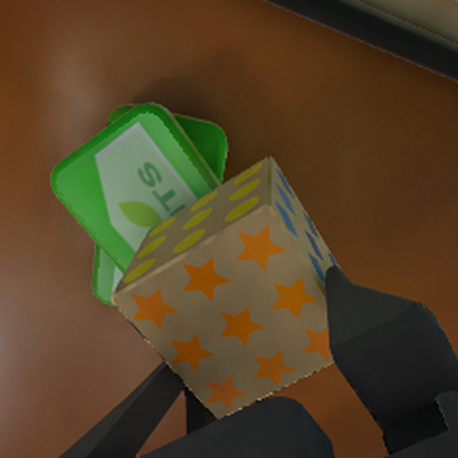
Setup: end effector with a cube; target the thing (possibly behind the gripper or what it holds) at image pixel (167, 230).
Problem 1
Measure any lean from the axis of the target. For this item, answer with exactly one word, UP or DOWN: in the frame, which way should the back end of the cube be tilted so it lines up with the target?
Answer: UP

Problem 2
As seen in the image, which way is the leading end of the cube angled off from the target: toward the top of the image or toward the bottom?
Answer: top

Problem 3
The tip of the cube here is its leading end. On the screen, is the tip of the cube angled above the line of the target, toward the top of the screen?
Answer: Yes

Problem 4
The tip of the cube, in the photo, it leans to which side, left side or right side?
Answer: right

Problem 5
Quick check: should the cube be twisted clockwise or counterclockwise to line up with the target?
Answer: counterclockwise

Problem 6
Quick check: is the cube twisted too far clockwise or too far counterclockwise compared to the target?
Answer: clockwise

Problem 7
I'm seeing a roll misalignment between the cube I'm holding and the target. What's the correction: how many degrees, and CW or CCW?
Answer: 2° CCW

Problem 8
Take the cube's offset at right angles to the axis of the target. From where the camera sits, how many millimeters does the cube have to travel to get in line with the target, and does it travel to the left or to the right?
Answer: 30.5 mm, to the left

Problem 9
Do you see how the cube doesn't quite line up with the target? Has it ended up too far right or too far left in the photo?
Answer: It's ended up too far right.

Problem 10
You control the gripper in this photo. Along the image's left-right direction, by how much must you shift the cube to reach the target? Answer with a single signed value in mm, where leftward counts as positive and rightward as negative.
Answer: +30.5 mm

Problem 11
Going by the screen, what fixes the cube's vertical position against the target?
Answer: Bring it higher

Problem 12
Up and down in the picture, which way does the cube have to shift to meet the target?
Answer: Up
